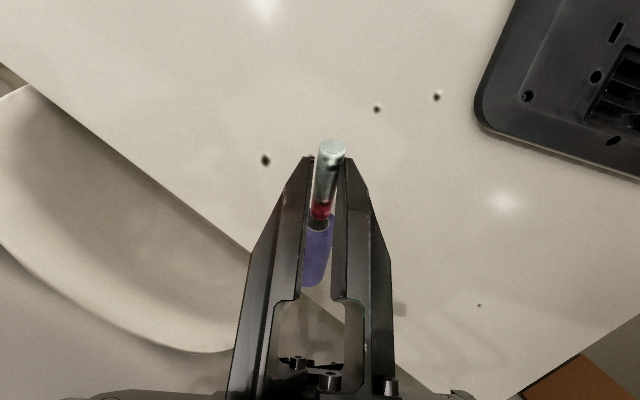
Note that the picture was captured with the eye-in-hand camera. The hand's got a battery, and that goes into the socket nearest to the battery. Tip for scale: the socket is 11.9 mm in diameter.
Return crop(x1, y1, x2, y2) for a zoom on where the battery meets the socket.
crop(270, 120, 400, 250)
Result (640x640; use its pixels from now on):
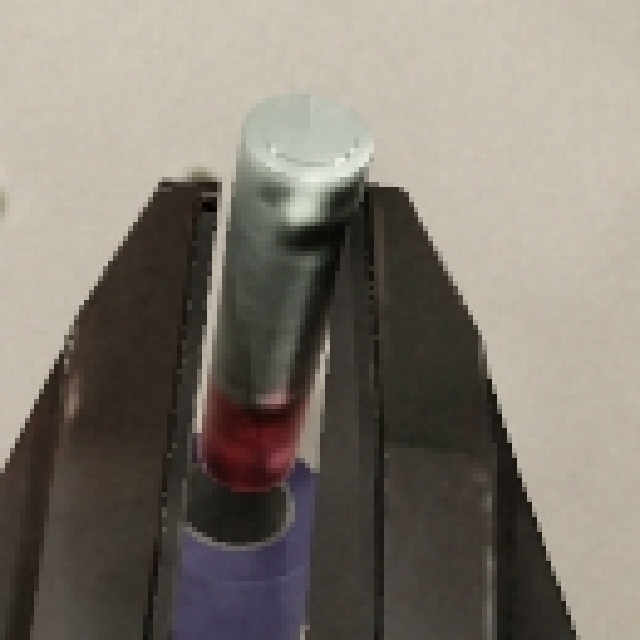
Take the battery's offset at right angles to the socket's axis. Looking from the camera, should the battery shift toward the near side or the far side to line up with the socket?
Near side
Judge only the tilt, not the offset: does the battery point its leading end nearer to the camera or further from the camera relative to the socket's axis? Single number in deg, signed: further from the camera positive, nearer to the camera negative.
+11
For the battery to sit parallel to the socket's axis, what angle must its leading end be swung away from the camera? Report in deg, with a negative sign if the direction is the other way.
-11
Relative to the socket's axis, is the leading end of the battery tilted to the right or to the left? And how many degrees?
0°
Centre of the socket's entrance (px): [232, 501]
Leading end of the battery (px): [245, 460]
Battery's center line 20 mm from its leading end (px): [269, 338]
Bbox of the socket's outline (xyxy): [177, 461, 288, 544]
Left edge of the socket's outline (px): [177, 490]
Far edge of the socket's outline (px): [240, 462]
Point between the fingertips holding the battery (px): [295, 191]
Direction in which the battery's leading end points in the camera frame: [-0.11, 0.60, 0.79]
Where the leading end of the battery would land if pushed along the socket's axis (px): [239, 491]
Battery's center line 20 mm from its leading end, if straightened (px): [276, 311]
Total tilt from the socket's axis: 11°
